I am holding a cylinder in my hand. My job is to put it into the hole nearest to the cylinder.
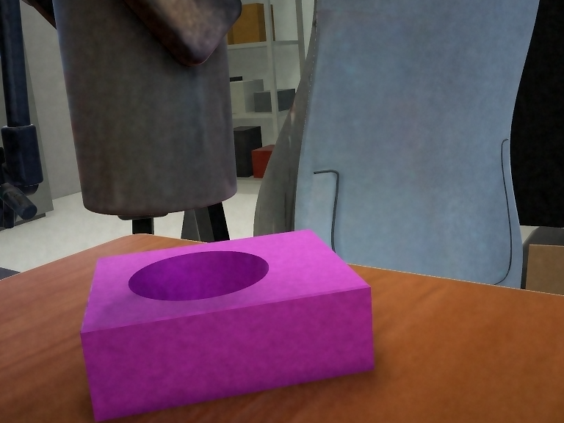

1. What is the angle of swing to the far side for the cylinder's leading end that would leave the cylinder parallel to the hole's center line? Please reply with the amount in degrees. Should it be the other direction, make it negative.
0
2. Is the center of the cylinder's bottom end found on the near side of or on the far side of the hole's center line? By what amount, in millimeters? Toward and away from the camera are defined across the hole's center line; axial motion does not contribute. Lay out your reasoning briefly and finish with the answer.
Leading end at (162, 197), hole at (199, 273)
Gap along the axis ≈ 28.2 mm
Pushed straight in, it lands at (174, 289)
Its miss has a component of 12.7 px to the near side
Scale that way ≈ 1.11 px/mm
Offset = 12.7 / 1.11 = 11.4 mm
So: Near side, 11.4 mm
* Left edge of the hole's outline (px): (128, 282)
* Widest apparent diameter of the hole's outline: 141 px
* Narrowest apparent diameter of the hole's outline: 47 px
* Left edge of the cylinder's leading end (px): (84, 204)
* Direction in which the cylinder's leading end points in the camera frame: [0.06, 0.97, 0.24]
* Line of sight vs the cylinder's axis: 78 degrees
